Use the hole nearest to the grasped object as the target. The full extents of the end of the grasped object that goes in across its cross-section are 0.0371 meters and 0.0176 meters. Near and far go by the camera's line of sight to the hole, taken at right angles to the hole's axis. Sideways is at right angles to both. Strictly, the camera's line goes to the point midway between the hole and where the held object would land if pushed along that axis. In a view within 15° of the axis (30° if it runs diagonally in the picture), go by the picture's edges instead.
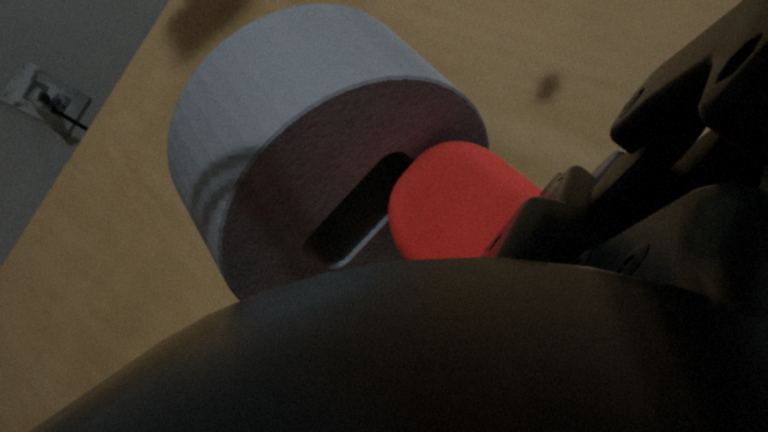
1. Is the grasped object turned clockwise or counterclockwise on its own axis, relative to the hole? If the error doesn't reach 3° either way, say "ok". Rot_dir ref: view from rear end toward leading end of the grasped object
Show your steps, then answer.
Across its leading end, its midline runs from (399, 199) to (445, 149)
Matched to the hole, that would run from (398, 199) to (445, 149)
So it's rolled about 1° counterclockwise
=> ok

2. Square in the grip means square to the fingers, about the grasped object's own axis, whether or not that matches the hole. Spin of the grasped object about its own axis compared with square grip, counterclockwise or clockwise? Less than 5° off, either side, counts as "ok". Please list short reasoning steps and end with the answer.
Across its leading end, its midline runs from (399, 199) to (445, 149)
Square in the fingers, that would run from (401, 201) to (443, 148)
So it's rolled about 8° clockwise
=> clockwise

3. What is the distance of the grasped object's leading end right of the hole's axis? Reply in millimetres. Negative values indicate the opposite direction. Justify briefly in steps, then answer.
Leading end at (422, 175), hole at (364, 212)
Gap along the axis ≈ 0.5 mm
Pushed straight in, it lands at (421, 174)
Its miss has a component of 68.0 px right
Scale that way ≈ 3.72 px/mm
Offset = 68.0 / 3.72 = 18.3 mm
=> +18.3

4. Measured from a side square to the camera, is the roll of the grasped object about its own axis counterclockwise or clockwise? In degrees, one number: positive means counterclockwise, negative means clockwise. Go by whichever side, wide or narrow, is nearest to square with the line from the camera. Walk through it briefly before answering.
Across its leading end, its midline runs from (399, 199) to (445, 149)
Square to the camera, that would run from (397, 198) to (447, 151)
So it's rolled about 6° counterclockwise
=> +6

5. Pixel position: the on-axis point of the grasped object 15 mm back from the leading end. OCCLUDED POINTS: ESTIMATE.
(452, 207)

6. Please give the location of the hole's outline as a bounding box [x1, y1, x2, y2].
[302, 152, 424, 268]

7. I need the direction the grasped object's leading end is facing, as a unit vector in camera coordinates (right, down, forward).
[-0.49, -0.59, 0.64]

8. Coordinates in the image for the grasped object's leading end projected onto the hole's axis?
(365, 213)
